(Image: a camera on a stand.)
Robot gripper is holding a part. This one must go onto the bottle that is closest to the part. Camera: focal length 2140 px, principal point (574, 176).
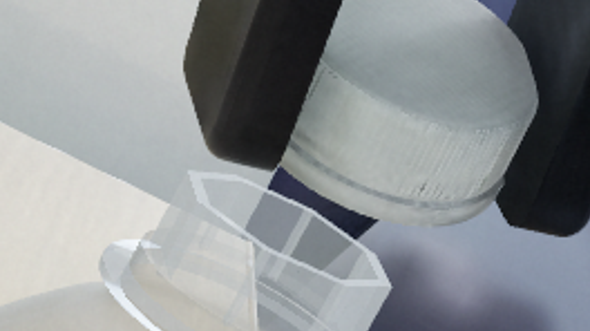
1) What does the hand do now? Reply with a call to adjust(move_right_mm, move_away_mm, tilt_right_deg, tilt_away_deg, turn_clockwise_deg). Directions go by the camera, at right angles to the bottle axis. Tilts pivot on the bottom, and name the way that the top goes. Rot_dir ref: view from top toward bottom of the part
adjust(-2.3, -3.5, 2, 22, 0)
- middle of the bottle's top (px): (289, 228)
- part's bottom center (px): (370, 130)
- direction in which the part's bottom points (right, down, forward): [-0.43, 0.73, 0.52]
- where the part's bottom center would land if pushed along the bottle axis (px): (314, 232)
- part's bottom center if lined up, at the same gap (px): (347, 125)
